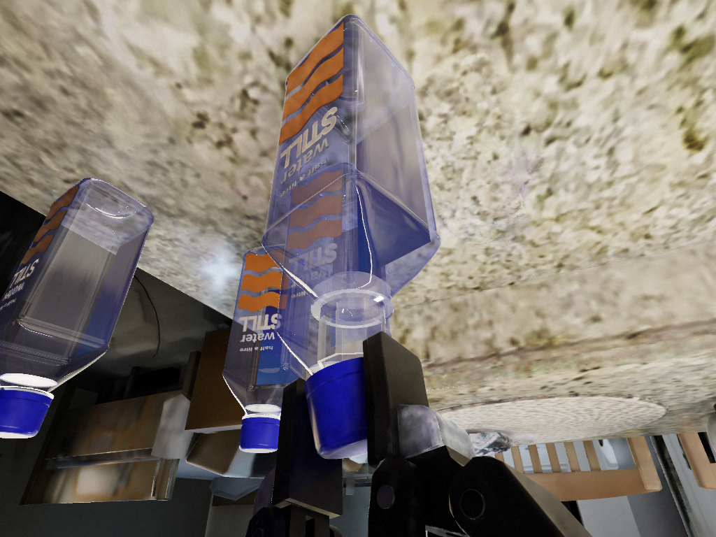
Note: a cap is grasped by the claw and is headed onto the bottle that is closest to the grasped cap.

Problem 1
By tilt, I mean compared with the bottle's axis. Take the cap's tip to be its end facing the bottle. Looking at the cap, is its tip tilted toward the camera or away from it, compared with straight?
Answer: away
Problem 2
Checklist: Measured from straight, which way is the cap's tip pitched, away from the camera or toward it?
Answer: The tip is pitched 2° away from the camera.
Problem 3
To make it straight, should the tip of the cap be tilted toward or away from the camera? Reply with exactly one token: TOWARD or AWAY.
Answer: TOWARD
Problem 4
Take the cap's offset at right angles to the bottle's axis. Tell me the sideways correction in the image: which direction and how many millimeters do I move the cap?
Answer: Right, 0.8 mm
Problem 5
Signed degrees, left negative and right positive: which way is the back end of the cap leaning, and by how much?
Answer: +13°
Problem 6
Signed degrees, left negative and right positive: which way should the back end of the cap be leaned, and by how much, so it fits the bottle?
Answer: -13°
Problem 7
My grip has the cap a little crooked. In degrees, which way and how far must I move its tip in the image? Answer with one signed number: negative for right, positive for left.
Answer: -13°
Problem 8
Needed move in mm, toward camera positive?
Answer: -5.2 mm
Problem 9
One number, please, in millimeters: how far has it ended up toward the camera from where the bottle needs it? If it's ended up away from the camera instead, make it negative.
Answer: +5.2 mm
